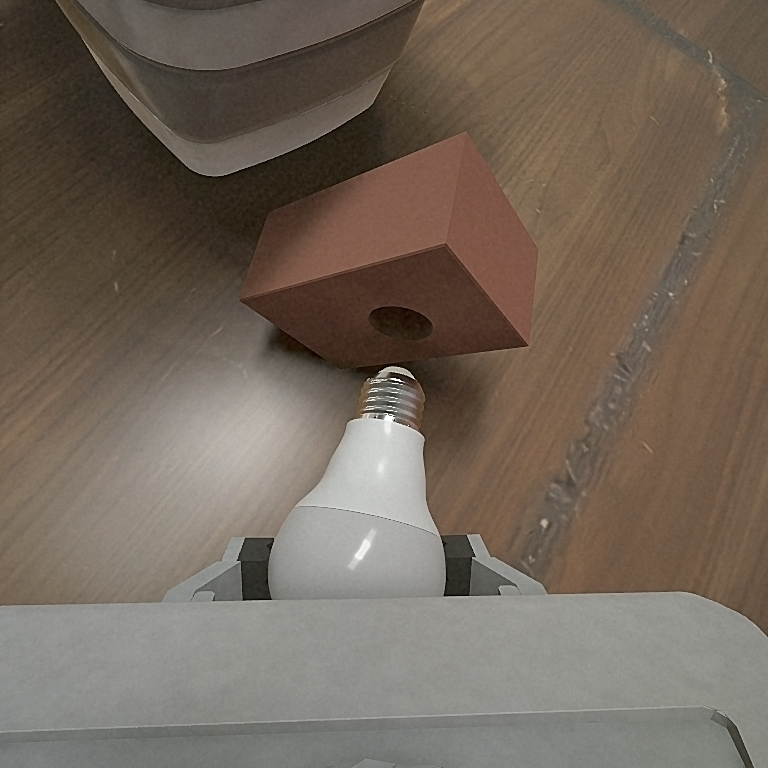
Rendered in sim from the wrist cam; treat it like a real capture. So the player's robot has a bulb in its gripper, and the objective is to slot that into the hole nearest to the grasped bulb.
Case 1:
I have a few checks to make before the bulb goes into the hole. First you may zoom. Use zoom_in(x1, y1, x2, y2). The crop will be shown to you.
zoom_in(160, 260, 600, 700)
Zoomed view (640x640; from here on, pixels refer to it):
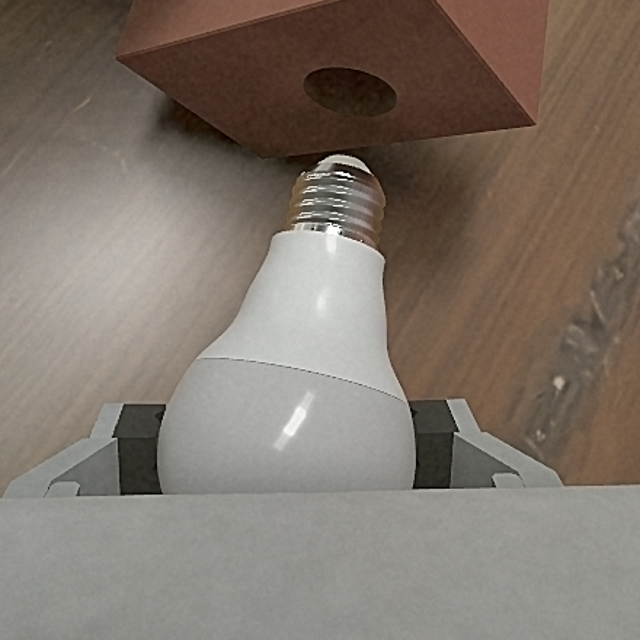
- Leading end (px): [347, 158]
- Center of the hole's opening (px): [349, 93]
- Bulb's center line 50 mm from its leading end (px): [310, 336]
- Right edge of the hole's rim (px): [396, 102]
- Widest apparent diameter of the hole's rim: 96 px
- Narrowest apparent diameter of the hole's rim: 46 px
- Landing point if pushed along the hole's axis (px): [357, 104]
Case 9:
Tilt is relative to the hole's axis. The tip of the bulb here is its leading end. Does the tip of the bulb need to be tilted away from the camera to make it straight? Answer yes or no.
no
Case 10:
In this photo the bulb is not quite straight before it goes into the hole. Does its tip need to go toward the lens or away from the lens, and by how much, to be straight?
Toward the lens, 2°
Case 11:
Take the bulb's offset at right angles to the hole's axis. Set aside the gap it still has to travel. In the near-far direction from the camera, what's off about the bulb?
It's too far from the camera.
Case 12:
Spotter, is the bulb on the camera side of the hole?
No
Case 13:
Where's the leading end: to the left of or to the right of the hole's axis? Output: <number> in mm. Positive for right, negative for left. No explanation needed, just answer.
2.9
